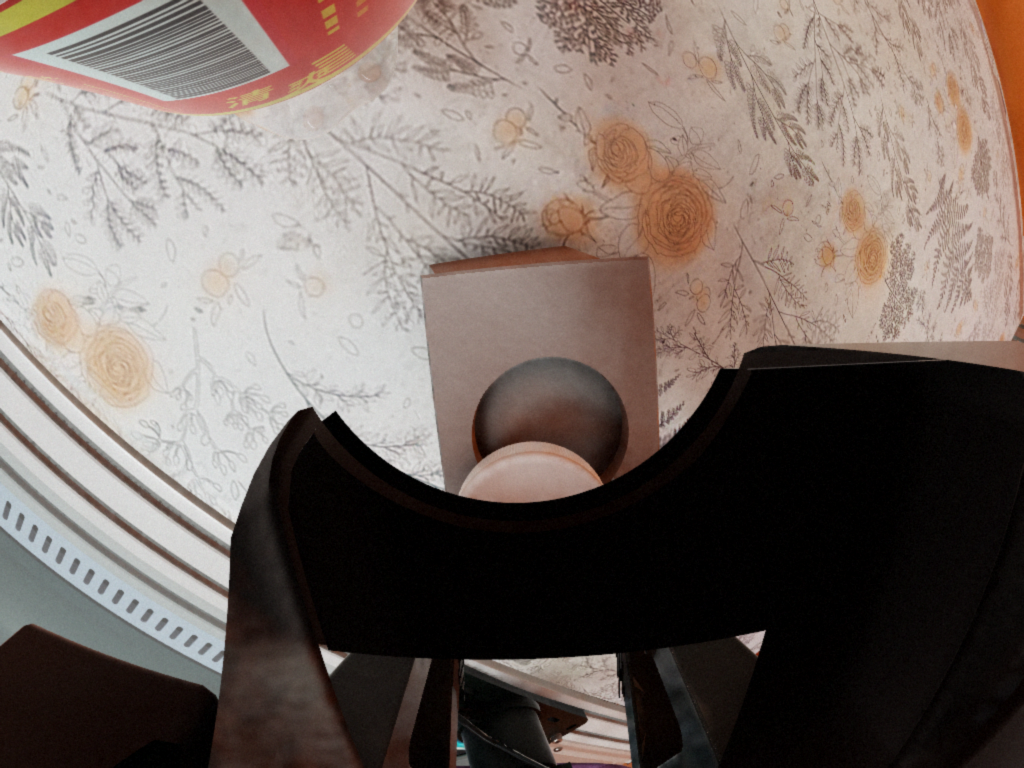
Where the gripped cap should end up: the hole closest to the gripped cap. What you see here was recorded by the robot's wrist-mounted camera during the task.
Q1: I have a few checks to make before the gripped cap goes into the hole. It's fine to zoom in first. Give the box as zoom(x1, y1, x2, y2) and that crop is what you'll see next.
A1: zoom(340, 300, 740, 700)
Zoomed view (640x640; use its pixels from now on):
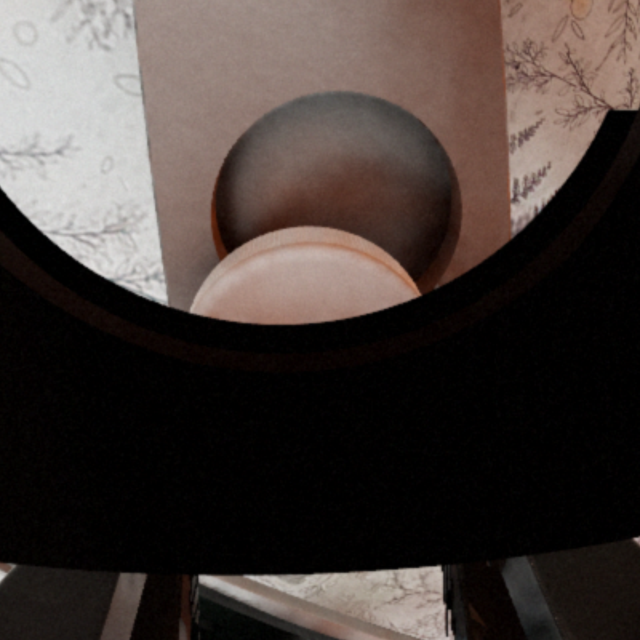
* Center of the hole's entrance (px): (337, 218)
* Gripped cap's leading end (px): (308, 347)
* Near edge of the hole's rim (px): (320, 92)
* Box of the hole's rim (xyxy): [211, 91, 462, 334]
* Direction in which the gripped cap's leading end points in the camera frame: [0.02, -0.01, 1.00]
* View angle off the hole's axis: 15 degrees
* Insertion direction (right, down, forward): [0.01, -0.15, 0.99]
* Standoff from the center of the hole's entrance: 10 mm
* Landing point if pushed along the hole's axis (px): (306, 323)
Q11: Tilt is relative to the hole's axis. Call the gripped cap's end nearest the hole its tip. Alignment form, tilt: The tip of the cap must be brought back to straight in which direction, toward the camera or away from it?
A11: The tip must be brought back 8° toward the camera.
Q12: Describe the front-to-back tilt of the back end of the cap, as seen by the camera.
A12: Leaning toward the camera
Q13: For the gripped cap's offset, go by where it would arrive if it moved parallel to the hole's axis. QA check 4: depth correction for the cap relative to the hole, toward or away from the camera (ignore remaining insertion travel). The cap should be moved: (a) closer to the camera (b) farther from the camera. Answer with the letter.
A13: a
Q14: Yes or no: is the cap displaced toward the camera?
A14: No
